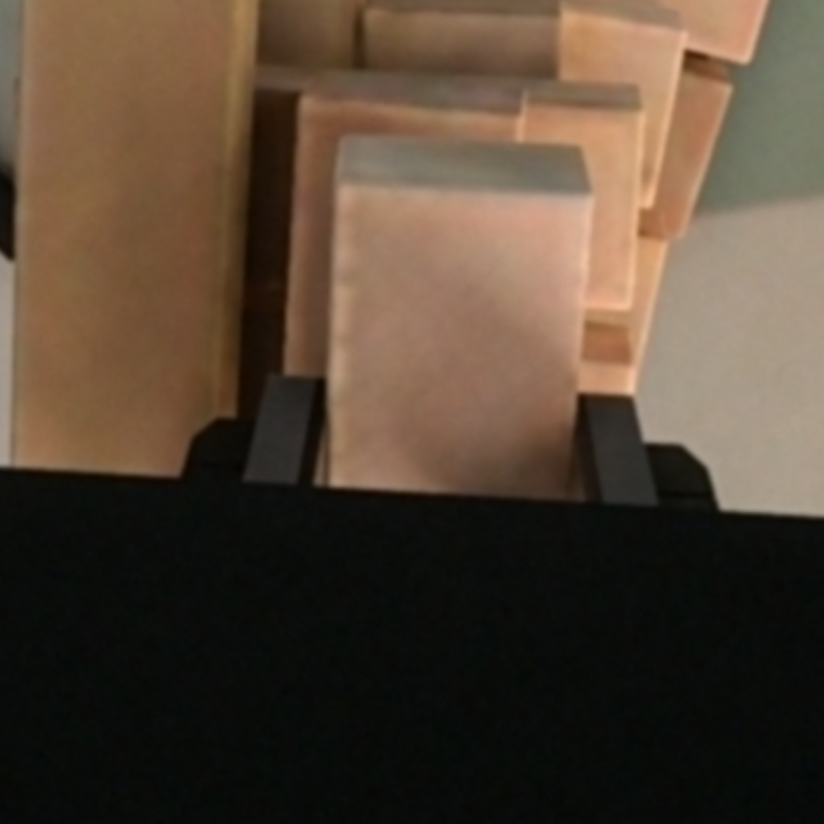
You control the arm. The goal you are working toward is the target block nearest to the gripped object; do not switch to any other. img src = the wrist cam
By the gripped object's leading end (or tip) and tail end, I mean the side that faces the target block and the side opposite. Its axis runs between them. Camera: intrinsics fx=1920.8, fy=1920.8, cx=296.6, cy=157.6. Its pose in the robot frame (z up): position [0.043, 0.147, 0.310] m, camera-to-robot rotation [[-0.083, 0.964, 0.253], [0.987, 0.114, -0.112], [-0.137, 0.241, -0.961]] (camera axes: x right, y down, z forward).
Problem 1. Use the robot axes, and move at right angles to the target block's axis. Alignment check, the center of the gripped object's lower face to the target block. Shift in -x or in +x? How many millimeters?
+x, 0.5 mm

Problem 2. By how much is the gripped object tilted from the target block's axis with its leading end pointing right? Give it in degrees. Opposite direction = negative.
-5

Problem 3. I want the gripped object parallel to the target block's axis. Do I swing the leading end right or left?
right

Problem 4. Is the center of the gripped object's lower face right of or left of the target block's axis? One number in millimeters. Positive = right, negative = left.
+6.9

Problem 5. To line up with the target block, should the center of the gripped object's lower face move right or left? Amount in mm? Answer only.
left, 6.9 mm

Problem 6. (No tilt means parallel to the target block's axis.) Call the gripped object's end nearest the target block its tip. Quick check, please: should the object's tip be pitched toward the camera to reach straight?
No

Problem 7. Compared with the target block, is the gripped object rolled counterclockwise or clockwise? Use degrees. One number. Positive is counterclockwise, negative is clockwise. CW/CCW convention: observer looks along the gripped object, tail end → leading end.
+1

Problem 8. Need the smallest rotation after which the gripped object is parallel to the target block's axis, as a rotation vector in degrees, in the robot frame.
[4, -5, 0]

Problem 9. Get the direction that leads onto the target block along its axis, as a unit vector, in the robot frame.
[0.00, 0.00, -1.00]

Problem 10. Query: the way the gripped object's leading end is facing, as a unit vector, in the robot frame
[-0.09, -0.08, -0.99]

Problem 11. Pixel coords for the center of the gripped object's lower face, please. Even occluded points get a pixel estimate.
(443, 464)

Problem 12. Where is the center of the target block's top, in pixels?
(388, 424)

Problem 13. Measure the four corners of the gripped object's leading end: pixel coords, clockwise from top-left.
(340, 131), (584, 142), (534, 762), (318, 748)

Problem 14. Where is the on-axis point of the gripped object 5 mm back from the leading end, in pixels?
(443, 487)

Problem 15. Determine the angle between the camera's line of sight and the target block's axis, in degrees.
22°

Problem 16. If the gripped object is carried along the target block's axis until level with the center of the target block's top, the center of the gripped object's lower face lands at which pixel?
(449, 428)

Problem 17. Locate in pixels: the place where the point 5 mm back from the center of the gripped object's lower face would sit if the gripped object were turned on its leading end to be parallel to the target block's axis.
(440, 483)

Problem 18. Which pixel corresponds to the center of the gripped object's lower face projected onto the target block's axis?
(379, 460)
